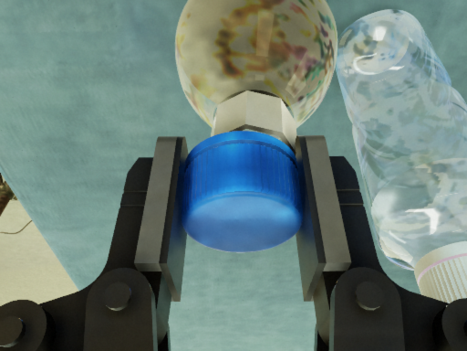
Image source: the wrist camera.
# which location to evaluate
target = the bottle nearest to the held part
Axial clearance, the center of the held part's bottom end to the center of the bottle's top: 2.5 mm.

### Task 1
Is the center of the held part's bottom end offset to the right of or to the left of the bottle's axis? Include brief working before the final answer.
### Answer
Leading end at [240, 169], bottle at [251, 160]
Gap along the axis ≈ 2.5 mm
Pushed straight on, it lands at [241, 163]
Its miss has a component of 10.3 px to the left
Scale that way ≈ 3.63 px/mm
Offset = 10.3 / 3.63 = 2.8 mm
Answer: left

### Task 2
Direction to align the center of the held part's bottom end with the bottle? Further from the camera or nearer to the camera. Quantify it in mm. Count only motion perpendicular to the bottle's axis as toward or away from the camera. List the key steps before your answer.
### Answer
Leading end at [240, 169], bottle at [251, 160]
Gap along the axis ≈ 2.5 mm
Pushed straight on, it lands at [241, 163]
Its miss has a component of 3.6 px further from the camera
Scale that way ≈ 2.58 px/mm
Offset = 3.6 / 2.58 = 1.4 mm
Answer: 1.4 mm nearer

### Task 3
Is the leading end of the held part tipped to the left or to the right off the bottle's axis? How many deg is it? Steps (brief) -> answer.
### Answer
Leading end at [240, 169]
10 mm back along its center line: [241, 200]
If it were straight, that would be at [239, 198]
The difference has a component of 2.4 px to the right
At about 3.91 px/mm, that's 2.4 / 3.91 = 0.6 mm
Its back end leans asin(0.6 / 10) = 3° that way, so its leading end points to the left
Answer: 3 degrees left

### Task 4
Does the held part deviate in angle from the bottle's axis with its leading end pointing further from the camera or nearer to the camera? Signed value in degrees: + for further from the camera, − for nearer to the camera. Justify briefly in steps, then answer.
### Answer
Leading end at [240, 169]
10 mm back along its center line: [241, 200]
If it were straight, that would be at [239, 198]
The difference has a component of 2.2 px further from the camera
At about 2.51 px/mm, that's 2.2 / 2.51 = 0.9 mm
Its back end leans asin(0.9 / 10) = 5° that way, so its leading end points nearer to the camera
Answer: -5
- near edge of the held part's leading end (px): [242, 129]
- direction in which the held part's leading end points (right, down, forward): [-0.01, -0.79, 0.62]
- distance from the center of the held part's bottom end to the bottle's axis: 3.2 mm
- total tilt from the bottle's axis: 6 degrees
